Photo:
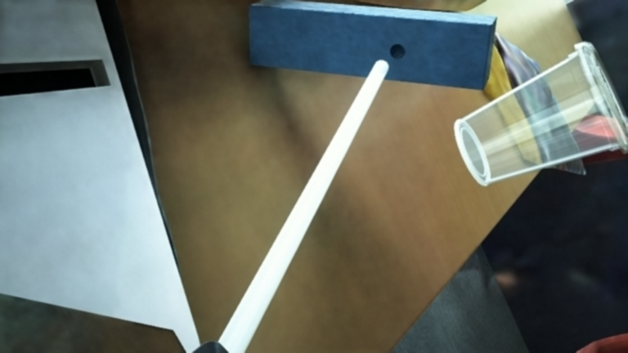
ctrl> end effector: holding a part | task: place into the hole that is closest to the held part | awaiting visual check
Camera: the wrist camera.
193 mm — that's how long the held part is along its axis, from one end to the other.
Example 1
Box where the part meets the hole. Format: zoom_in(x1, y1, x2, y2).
zoom_in(330, 20, 430, 120)
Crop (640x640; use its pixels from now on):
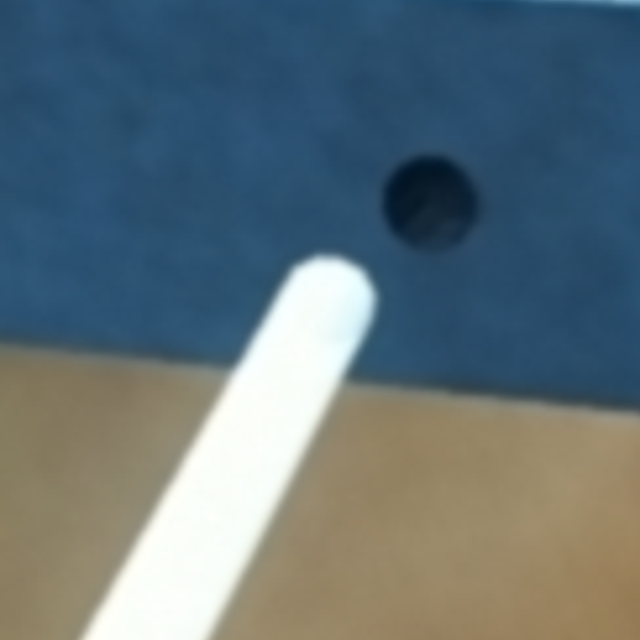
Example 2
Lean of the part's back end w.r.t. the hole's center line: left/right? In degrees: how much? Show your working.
Leading end at (329, 301)
30 mm back along its center line: (224, 495)
If it were straight, that would be at (197, 418)
The difference has a component of 27.6 px right
At about 17.02 px/mm, that's 27.6 / 17.02 = 1.6 mm
Its back end leans asin(1.6 / 30) = 3° that way, so its leading end points left
Final answer: right, 3 degrees
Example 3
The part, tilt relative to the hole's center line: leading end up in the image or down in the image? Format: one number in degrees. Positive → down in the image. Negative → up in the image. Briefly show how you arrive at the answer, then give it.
Leading end at (329, 301)
30 mm back along its center line: (224, 495)
If it were straight, that would be at (197, 418)
The difference has a component of 75.8 px down in the image
At about 16.93 px/mm, that's 75.8 / 16.93 = 4.5 mm
Its back end leans asin(4.5 / 30) = 9° that way, so its leading end points up in the image
Final answer: -9
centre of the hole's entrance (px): (429, 203)
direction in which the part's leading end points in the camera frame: [0.28, -0.51, 0.81]
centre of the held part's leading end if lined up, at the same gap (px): (327, 294)
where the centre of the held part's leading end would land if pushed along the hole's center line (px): (431, 210)
